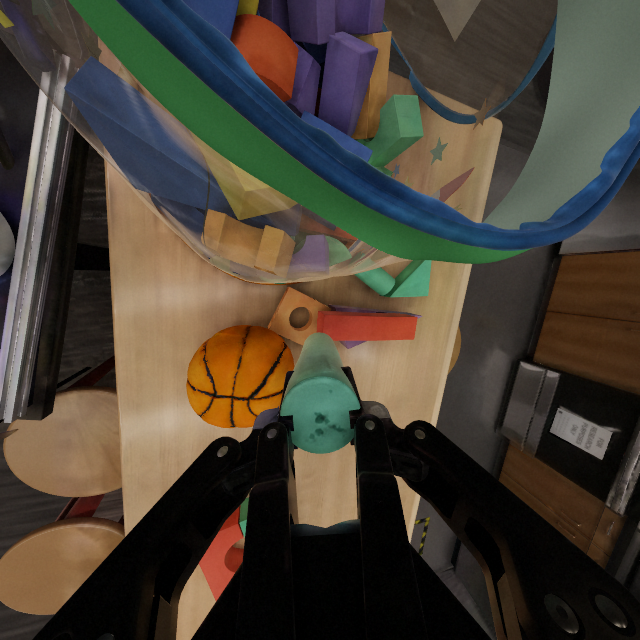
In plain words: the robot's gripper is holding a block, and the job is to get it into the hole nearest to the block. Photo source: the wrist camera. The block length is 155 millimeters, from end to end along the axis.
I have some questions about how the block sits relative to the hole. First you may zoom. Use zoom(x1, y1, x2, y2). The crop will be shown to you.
zoom(200, 270, 390, 460)
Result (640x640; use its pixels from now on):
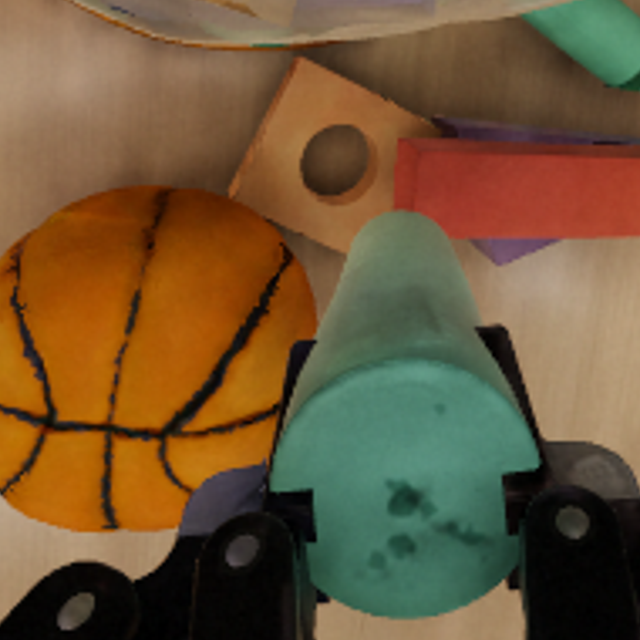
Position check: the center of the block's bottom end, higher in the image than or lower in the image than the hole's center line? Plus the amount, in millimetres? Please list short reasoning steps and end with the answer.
Leading end at [401, 262], hole at [340, 165]
Gap along the axis ≈ 94.9 mm
Pushed straight in, it lands at [349, 199]
Its miss has a component of 34.6 px toward the bottom of the picture
Scale that way ≈ 2.07 px/mm
Offset = 34.6 / 2.07 = 16.7 mm
Answer: Lower, 16.7 mm
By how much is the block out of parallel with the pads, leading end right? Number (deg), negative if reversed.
0
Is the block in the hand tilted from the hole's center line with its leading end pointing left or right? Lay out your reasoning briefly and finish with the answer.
Leading end at [401, 262]
50 mm back along its center line: [401, 297]
If it were straight, that would be at [447, 317]
The difference has a component of 44.2 px left
At about 3.4 px/mm, that's 44.2 / 3.4 = 13.0 mm
Its back end leans asin(13.0 / 50) = 15° that way, so its leading end points right
Answer: Right
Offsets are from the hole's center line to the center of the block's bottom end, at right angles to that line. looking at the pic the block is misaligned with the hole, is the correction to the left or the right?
to the left
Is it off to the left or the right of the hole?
right
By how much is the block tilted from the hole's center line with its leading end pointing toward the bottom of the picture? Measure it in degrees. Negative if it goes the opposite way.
7
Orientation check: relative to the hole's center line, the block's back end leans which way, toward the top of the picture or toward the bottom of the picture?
Up
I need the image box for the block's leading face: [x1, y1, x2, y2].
[348, 210, 454, 314]
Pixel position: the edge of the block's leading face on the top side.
[401, 209]
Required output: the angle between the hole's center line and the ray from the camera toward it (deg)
15°
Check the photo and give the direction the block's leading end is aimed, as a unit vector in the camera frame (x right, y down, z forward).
[0.00, -0.07, 1.00]
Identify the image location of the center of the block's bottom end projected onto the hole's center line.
[391, 217]
